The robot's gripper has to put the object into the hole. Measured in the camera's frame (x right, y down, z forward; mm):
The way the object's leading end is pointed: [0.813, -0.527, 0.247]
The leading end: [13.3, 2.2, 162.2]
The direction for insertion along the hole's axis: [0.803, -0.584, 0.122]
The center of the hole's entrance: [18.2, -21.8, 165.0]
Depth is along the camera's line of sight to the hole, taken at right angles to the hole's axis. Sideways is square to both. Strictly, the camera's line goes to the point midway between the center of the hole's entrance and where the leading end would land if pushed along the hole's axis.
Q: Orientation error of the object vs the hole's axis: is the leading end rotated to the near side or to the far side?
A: far side
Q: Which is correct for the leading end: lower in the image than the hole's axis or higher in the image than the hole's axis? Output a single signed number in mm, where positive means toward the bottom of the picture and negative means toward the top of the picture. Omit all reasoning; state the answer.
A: +16.5
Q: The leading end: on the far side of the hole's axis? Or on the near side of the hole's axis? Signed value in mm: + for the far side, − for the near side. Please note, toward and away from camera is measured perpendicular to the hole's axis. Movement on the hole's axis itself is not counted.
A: -0.5
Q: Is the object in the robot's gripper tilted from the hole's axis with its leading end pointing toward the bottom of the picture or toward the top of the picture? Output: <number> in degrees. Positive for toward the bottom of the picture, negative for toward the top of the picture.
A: +3
